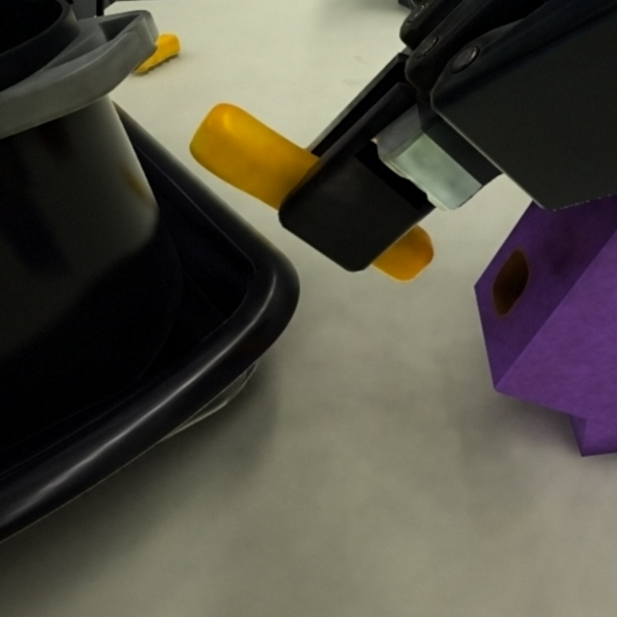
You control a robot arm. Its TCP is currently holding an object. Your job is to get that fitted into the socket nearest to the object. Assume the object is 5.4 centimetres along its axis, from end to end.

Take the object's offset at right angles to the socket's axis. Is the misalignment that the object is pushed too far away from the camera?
Yes

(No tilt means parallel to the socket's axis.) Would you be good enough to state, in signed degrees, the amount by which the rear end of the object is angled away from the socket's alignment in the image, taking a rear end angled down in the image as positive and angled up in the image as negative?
-10°

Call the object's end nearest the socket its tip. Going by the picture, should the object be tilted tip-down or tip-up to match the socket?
tip-up

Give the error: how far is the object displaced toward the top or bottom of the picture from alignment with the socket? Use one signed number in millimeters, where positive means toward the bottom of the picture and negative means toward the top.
+3 mm

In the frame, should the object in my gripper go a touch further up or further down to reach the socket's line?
up

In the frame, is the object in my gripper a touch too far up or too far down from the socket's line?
down

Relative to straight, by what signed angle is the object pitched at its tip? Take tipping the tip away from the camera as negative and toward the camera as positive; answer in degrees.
-7°
